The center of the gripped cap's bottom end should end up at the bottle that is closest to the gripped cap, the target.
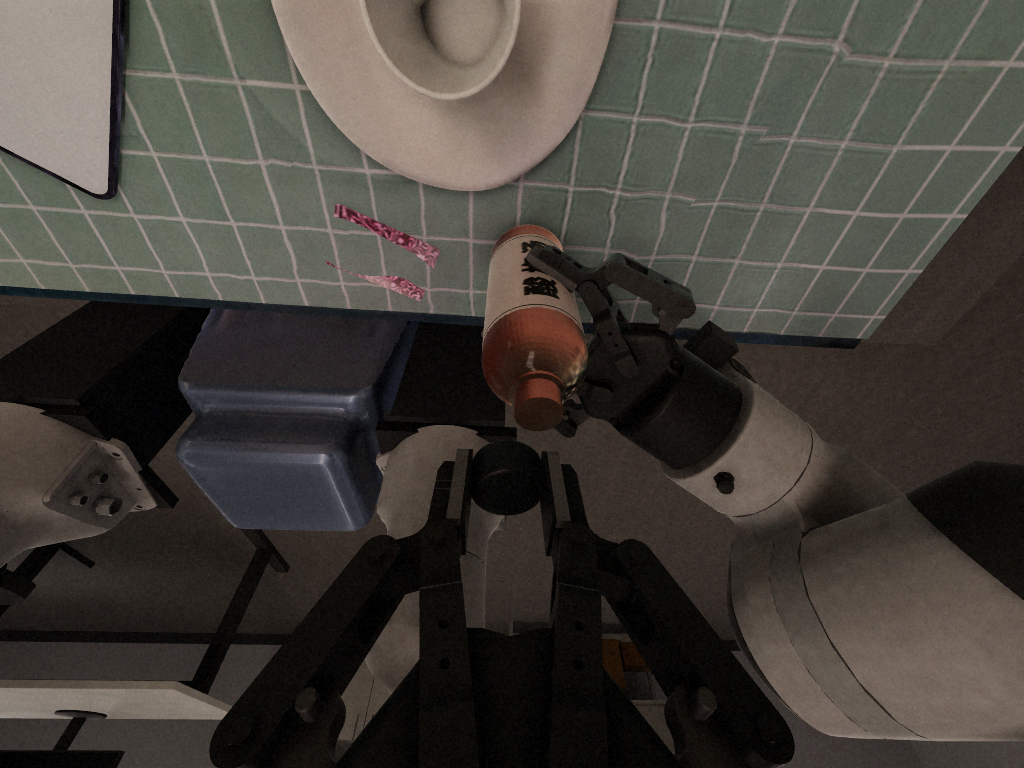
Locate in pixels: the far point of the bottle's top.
[538, 431]

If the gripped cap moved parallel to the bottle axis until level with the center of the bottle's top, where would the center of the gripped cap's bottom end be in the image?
[507, 414]

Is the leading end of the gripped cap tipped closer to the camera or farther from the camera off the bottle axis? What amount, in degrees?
7 degrees farther

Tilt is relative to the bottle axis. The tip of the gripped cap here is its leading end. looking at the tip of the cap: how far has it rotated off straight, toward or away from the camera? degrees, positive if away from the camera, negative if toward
+7°

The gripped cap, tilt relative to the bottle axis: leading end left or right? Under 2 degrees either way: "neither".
neither

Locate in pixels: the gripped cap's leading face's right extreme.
[541, 463]

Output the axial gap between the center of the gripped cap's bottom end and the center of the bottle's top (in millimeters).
31.3

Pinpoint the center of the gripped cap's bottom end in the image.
[506, 465]

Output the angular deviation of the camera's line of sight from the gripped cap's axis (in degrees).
47

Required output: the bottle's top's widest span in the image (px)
49

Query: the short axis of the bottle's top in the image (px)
34

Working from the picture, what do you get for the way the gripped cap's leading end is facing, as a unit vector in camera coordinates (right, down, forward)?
[-0.01, -0.58, 0.82]

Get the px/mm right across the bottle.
2.0

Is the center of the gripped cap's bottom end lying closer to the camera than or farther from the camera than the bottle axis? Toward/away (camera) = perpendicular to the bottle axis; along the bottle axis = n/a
Closer

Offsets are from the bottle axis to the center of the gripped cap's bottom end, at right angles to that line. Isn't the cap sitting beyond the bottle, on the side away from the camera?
No

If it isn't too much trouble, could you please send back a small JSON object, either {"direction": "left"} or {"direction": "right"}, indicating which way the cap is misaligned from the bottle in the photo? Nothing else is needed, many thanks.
{"direction": "left"}

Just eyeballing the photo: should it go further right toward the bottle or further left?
It should go further right.

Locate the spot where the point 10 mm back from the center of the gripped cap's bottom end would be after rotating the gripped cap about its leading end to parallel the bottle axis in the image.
[506, 484]

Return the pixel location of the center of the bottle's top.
[538, 415]

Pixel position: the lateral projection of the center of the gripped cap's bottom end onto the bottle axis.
[542, 465]
